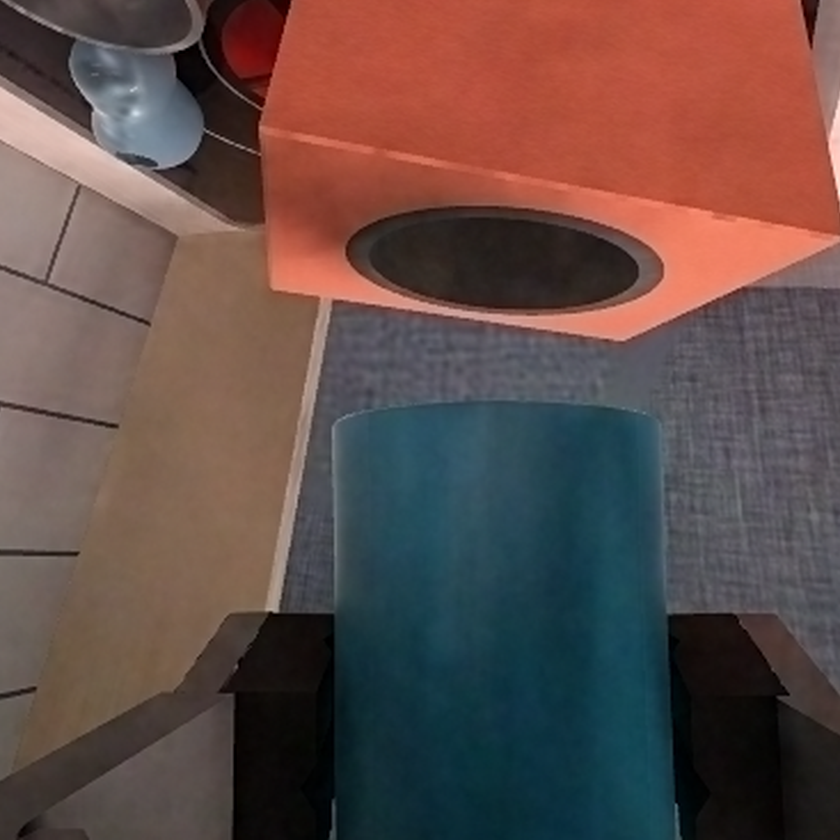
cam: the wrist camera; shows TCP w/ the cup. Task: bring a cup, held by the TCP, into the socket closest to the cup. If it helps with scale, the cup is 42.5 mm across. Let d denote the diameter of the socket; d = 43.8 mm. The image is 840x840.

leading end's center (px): (495, 427)

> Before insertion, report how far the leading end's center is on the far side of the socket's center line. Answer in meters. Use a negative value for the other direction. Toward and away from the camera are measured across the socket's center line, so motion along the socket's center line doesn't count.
-0.0107

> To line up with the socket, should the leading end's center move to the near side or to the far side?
far side
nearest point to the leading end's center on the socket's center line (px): (492, 435)
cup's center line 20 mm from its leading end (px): (499, 606)
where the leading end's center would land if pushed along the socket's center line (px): (505, 248)
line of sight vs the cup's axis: 83 deg

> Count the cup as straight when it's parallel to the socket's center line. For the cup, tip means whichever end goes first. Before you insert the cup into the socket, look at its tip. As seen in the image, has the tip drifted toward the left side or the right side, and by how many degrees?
The left side, 5 degrees

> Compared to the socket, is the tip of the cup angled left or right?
Left.
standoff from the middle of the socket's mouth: 0.0254 m
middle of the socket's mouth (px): (501, 271)
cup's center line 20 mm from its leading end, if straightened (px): (485, 605)
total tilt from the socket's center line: 5 deg
